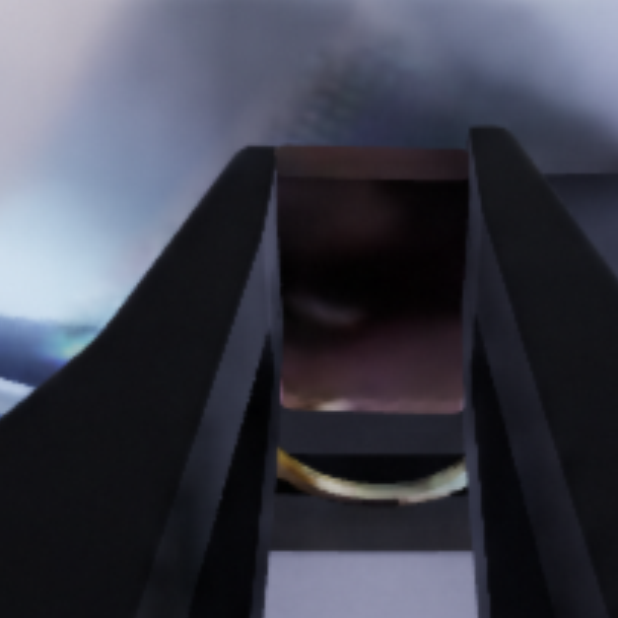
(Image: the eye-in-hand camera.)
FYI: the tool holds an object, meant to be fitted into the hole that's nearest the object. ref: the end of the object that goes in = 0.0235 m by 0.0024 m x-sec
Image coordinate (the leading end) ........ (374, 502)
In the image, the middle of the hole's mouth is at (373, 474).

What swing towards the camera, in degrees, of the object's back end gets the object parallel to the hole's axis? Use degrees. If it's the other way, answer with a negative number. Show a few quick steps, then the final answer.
If it were straight, the object would be seen about 45° from end-on
It's seen about 33° from end-on
Its back end leans 45 - 33 = 12° towards the camera, so its leading end points away from the camera
=> -12
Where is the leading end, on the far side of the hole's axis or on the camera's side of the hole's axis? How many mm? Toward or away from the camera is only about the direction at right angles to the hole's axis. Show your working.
Leading end at (374, 502), hole at (373, 474)
Gap along the axis ≈ 0.3 mm
Pushed straight in, it lands at (375, 504)
Its miss has a component of 29.7 px towards the camera
Scale that way ≈ 6.78 px/mm
Offset = 29.7 / 6.78 = 4.4 mm
=> camera's side, 4.4 mm
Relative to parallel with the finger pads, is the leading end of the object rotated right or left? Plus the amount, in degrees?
right, 1 degree
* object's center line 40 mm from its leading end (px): (372, 224)
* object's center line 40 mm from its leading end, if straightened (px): (370, 161)
